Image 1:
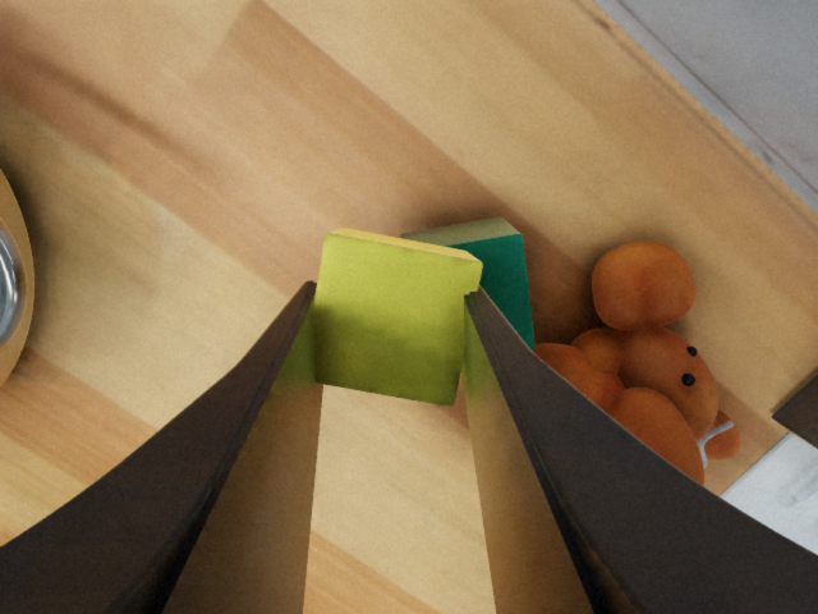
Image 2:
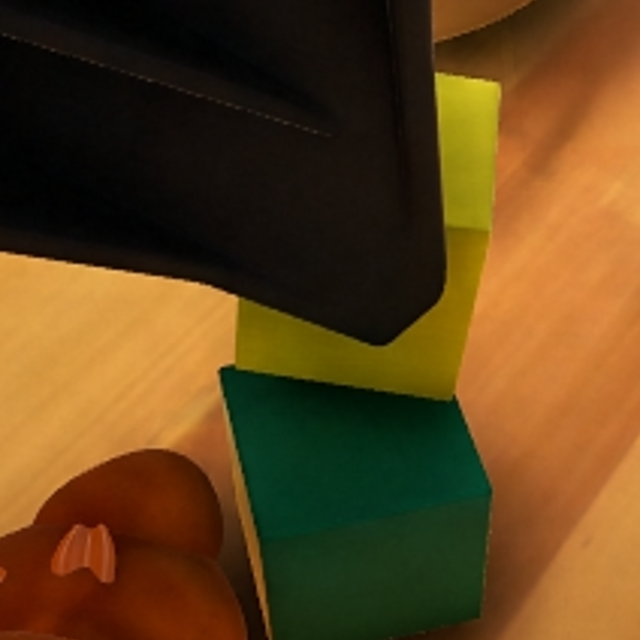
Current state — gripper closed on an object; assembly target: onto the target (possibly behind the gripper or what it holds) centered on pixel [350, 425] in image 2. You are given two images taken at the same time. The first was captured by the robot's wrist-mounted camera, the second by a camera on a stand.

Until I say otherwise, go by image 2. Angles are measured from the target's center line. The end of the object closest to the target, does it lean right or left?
It leans left.

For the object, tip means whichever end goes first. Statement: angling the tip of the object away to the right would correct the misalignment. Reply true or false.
true

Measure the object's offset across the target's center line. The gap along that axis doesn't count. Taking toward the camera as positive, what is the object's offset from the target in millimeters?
-18.0 mm

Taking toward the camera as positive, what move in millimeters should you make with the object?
18.0 mm

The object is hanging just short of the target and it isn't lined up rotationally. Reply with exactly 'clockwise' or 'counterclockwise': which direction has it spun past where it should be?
clockwise

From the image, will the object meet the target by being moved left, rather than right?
Yes

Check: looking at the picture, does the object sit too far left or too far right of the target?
Too far right
